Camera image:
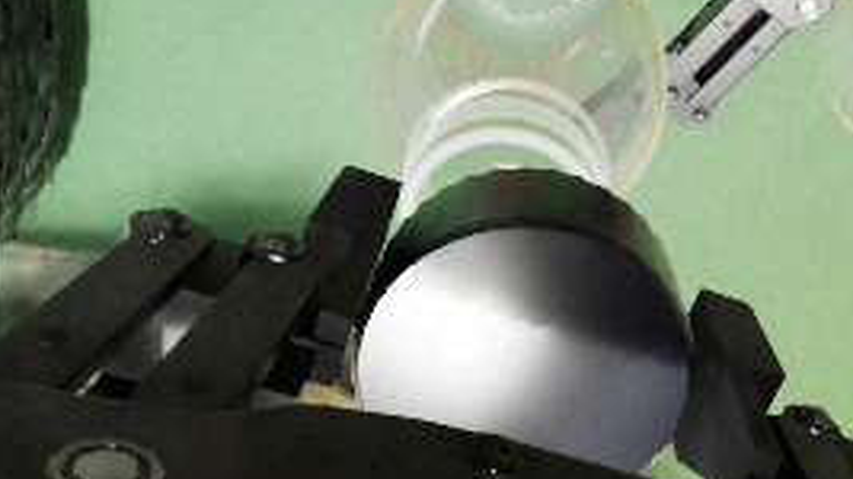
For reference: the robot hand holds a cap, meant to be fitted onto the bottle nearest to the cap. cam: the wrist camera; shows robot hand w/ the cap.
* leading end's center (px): (526, 312)
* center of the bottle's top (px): (502, 228)
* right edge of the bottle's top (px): (606, 236)
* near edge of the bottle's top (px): (509, 130)
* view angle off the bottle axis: 27.3°
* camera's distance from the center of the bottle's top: 16.2 cm
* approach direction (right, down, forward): [-0.04, -0.50, 0.87]
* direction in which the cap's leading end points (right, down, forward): [-0.06, -0.42, 0.91]
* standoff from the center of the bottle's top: 31.5 mm
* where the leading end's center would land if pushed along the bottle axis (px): (531, 207)
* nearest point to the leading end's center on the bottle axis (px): (491, 335)
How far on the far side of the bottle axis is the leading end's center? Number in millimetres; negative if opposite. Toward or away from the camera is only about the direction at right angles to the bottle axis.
-4.1
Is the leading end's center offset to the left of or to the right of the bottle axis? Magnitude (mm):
right, 4.4 mm
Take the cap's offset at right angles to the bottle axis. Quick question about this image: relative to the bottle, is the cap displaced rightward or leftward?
It's displaced rightward.
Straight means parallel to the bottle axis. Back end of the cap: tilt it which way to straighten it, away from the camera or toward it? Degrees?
Away from the camera, 5.5°
